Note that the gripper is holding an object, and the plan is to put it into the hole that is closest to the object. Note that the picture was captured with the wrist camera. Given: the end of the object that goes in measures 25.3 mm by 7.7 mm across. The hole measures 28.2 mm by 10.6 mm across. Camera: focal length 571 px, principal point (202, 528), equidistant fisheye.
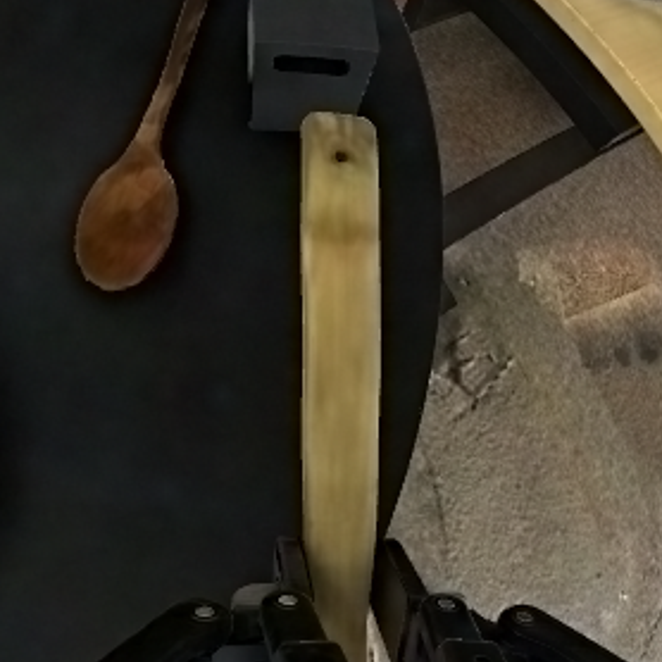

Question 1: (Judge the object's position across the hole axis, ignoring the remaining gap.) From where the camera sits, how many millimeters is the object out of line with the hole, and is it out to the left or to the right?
7.8 mm, to the right
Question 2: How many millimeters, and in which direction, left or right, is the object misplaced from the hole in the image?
7.8 mm, right
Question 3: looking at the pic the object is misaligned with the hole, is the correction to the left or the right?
to the left
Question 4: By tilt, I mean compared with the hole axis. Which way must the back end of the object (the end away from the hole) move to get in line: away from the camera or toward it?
Away from the camera
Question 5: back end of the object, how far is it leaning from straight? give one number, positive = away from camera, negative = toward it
-4°
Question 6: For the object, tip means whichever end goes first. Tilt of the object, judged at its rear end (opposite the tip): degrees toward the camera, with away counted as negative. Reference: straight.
4°
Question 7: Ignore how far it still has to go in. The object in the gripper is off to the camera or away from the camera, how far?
To the camera, 6.2 mm.
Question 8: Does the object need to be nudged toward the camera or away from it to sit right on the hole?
Away from it
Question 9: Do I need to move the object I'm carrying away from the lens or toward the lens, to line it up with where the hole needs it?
I need to move it away from the lens.
